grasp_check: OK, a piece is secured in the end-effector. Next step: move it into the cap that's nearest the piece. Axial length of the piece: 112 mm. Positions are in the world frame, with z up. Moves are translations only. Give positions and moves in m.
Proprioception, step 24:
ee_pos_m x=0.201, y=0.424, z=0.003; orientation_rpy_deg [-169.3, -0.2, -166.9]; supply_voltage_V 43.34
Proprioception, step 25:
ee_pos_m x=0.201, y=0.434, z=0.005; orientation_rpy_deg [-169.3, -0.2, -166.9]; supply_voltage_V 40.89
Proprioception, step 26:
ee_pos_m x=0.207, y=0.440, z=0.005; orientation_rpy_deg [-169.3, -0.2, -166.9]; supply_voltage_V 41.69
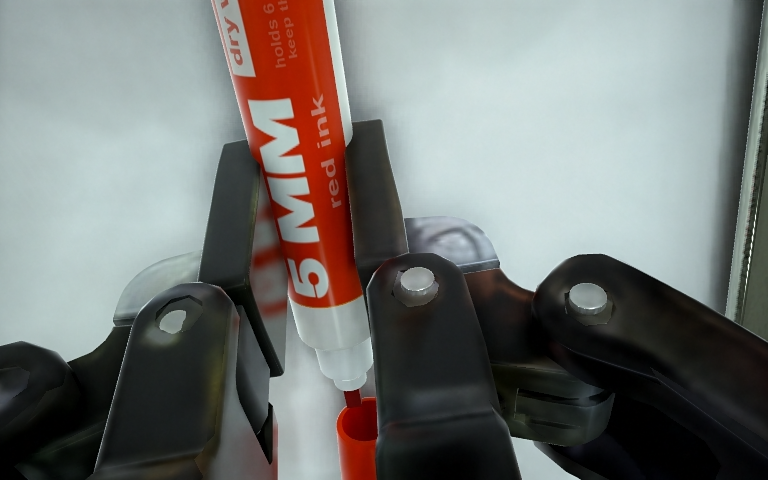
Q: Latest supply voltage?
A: 41.69 V
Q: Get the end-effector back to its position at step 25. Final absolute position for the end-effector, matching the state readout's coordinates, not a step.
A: x=0.201, y=0.434, z=0.005
